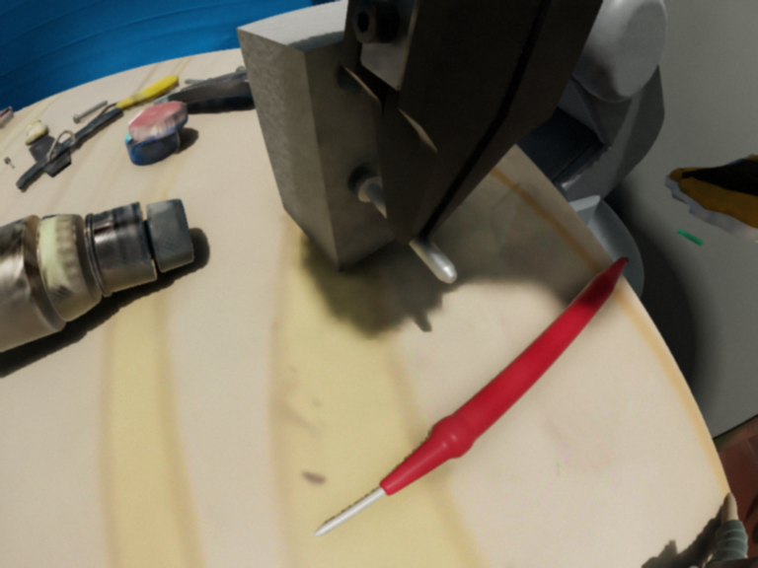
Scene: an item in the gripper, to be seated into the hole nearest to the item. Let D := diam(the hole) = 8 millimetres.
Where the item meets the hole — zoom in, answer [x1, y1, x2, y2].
[340, 140, 490, 290]
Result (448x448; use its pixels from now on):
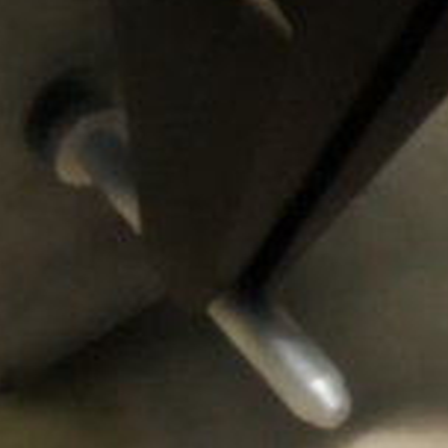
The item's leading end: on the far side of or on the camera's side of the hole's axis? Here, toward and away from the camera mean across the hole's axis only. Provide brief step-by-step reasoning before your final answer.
Leading end at (78, 128), hole at (66, 118)
Gap along the axis ≈ 2.2 mm
Pushed straight in, it lands at (61, 114)
Its miss has a component of 5.8 px towards the camera
Scale that way ≈ 8.09 px/mm
Offset = 5.8 / 8.09 = 0.7 mm
Answer: camera's side
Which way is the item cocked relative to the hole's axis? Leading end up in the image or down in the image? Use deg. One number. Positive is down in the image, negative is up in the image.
-5
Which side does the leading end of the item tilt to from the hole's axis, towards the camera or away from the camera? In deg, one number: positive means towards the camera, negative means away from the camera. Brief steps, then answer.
If it were straight, the item would be seen about 51° from end-on
It's seen about 47° from end-on
Its back end leans 51 - 47 = 4° towards the camera, so its leading end points away from the camera
Answer: -4
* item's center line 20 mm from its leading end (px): (228, 292)
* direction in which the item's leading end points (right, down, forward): [-0.52, -0.71, 0.48]
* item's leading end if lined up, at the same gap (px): (82, 131)
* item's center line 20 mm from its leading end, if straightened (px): (254, 279)
